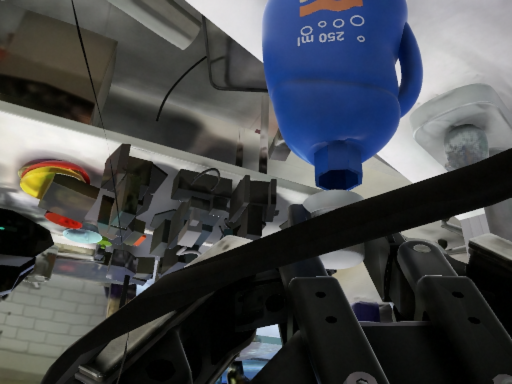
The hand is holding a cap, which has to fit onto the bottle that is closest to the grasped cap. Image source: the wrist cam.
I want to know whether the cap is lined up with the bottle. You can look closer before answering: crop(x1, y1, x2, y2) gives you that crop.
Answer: crop(250, 140, 400, 290)
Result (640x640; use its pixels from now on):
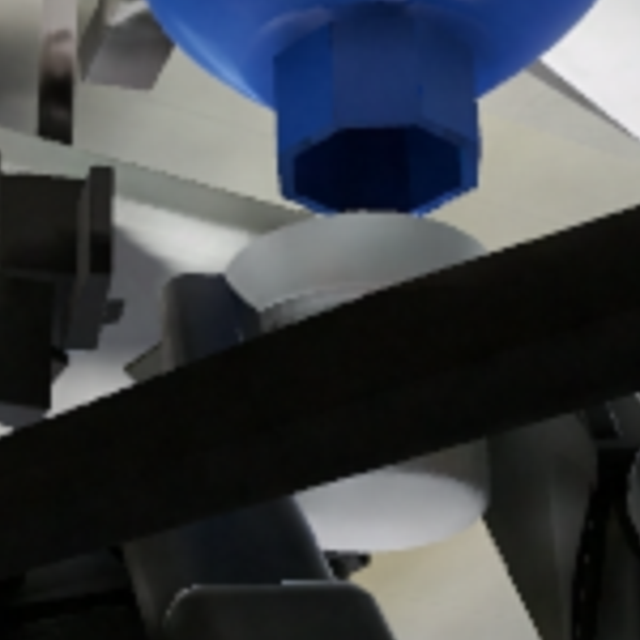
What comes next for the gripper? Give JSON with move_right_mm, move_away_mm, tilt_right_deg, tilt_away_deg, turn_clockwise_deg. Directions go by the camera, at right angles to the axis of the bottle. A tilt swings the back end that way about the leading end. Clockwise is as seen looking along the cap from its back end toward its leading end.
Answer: {"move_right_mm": 2.5, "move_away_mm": -1.9, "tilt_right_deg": -2, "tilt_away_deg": 1, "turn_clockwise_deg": 0}
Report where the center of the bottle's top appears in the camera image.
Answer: (378, 172)
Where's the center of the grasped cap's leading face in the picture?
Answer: (356, 277)
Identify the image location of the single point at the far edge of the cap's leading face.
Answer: (361, 338)
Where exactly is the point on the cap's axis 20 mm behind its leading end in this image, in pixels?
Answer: (376, 478)
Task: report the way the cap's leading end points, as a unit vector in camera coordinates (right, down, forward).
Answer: [0.01, -0.86, 0.51]
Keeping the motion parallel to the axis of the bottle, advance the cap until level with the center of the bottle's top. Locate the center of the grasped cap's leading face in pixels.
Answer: (351, 184)
